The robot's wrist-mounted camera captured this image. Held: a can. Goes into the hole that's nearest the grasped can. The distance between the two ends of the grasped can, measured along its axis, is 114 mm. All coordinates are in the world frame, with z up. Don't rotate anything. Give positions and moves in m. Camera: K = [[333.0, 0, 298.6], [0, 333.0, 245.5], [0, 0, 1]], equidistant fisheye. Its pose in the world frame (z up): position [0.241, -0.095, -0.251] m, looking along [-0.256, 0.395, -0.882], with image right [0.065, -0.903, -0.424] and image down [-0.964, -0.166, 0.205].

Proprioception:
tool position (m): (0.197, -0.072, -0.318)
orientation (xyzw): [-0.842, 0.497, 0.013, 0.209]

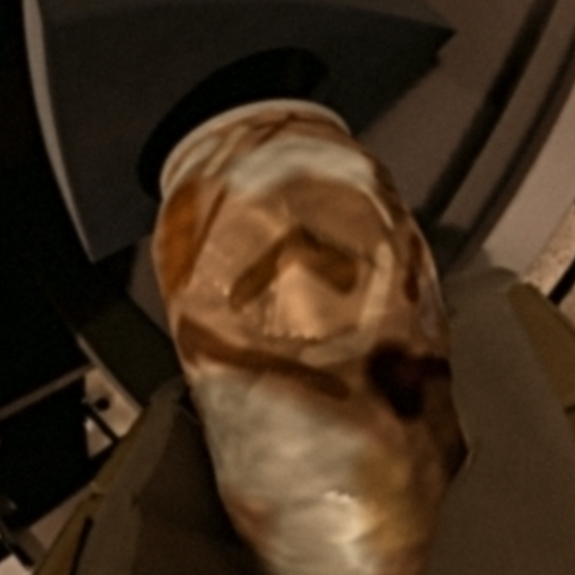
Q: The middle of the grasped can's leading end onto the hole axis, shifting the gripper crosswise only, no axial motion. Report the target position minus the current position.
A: (0.000, 0.000, -0.003)
